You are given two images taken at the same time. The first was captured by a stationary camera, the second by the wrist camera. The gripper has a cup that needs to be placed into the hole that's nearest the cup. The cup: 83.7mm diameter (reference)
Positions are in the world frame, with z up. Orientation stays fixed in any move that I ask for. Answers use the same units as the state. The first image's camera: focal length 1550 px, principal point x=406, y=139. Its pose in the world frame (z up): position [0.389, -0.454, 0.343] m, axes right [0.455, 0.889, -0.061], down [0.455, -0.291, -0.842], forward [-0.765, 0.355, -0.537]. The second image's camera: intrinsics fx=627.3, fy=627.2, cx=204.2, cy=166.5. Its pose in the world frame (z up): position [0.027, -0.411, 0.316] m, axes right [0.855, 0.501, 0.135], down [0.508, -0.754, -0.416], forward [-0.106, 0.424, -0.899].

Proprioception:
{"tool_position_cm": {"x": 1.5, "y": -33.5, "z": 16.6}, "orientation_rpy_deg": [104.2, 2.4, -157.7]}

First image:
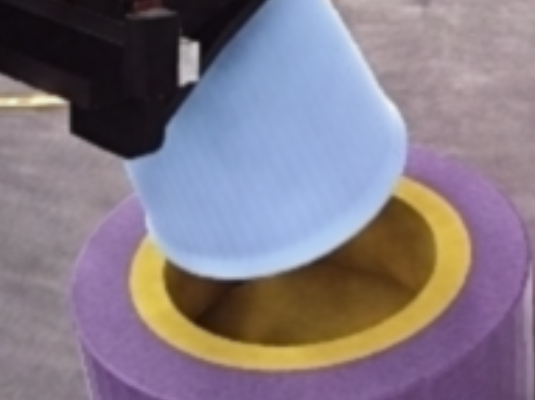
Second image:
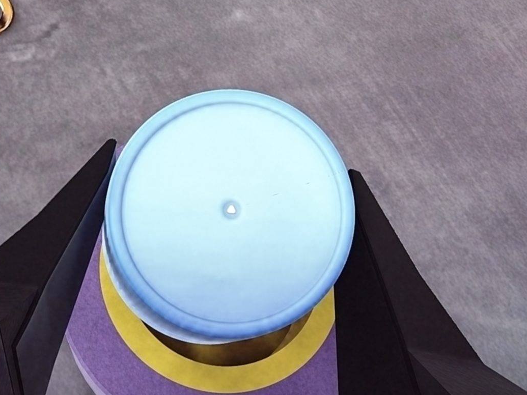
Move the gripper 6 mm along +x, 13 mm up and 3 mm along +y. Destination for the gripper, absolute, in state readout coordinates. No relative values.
{"x": 2.1, "y": -33.2, "z": 17.9}
